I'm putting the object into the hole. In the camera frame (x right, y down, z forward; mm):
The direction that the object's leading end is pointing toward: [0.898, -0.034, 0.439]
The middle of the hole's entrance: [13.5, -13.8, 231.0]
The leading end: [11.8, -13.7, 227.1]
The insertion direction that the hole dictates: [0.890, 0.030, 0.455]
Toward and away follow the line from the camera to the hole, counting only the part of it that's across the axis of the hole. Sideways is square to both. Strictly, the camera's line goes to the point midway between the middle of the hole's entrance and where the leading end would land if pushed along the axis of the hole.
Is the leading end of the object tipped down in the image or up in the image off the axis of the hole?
up

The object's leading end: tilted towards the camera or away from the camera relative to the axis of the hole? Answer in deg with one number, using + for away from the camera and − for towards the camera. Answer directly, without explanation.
-0.7

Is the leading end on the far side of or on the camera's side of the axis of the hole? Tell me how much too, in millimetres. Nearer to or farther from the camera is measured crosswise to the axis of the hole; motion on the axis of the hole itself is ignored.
camera's side, 2.7 mm
